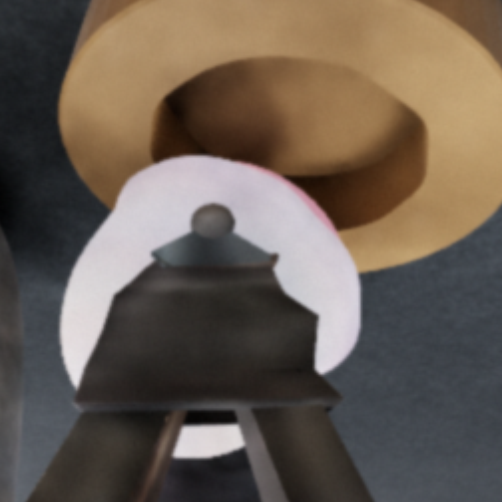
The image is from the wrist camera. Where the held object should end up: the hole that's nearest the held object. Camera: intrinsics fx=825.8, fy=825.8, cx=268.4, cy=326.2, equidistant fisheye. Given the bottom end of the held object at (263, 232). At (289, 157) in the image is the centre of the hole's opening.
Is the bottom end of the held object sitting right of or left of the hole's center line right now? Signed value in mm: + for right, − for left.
-3.2
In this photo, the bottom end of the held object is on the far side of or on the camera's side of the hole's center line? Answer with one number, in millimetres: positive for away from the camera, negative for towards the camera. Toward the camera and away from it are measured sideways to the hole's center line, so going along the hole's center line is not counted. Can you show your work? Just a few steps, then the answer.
Leading end at (263, 232), hole at (289, 157)
Gap along the axis ≈ 8.1 mm
Pushed straight in, it lands at (267, 196)
Its miss has a component of 40.8 px away from the camera
Scale that way ≈ 3.43 px/mm
Offset = 40.8 / 3.43 = 11.9 mm
Answer: 11.9
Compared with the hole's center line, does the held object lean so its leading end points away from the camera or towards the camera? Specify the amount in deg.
away, 8°
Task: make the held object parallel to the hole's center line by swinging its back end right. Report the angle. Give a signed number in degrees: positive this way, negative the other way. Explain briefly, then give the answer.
Leading end at (263, 232)
10 mm back along its center line: (235, 271)
If it were straight, that would be at (257, 281)
The difference has a component of 23.3 px left
At about 5.87 px/mm, that's 23.3 / 5.87 = 4.0 mm
Its back end leans asin(4.0 / 10) = 24° that way, so its leading end points right
Answer: 24
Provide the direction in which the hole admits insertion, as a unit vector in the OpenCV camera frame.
[0.09, -0.89, 0.45]
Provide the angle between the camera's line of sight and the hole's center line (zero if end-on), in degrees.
51°
